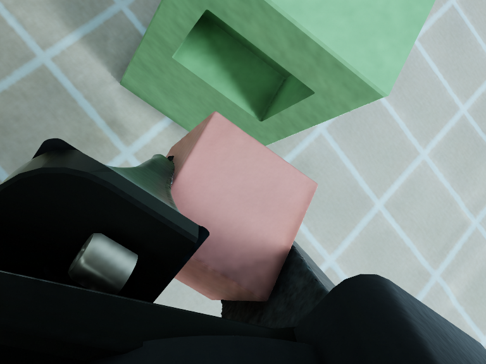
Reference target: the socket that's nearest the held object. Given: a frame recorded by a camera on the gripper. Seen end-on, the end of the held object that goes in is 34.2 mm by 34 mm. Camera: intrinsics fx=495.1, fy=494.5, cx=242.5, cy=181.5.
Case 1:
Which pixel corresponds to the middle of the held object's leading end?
(240, 163)
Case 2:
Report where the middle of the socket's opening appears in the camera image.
(237, 73)
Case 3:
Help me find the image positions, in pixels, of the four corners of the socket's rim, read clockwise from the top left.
(206, 8), (316, 92), (260, 122), (171, 57)
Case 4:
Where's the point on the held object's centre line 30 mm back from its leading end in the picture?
(191, 255)
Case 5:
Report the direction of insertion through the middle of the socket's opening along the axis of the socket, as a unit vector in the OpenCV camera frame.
[0.47, -0.83, 0.29]
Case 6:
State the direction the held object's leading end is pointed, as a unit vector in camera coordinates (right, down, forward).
[0.43, -0.82, 0.39]
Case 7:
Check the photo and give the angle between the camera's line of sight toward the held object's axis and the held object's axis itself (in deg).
65°
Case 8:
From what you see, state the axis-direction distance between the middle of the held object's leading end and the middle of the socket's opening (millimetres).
22.0 mm
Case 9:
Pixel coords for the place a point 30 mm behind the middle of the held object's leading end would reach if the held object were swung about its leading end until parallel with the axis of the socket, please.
(187, 255)
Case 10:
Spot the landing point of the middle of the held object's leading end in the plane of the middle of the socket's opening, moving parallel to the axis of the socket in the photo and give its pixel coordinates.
(275, 102)
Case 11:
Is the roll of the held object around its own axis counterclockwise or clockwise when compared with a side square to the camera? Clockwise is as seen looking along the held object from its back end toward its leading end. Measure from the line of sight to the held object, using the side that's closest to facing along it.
clockwise
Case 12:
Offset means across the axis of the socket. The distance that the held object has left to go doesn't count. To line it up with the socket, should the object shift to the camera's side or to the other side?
the camera's side
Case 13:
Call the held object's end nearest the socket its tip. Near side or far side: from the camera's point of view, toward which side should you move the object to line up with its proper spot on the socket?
Near side
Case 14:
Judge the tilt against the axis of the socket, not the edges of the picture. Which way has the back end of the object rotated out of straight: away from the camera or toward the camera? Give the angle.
Toward the camera, 6°
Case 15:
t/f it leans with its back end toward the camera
true
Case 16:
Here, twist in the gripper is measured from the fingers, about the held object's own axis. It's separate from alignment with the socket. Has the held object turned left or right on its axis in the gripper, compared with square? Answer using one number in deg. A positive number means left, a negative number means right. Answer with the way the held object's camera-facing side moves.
1
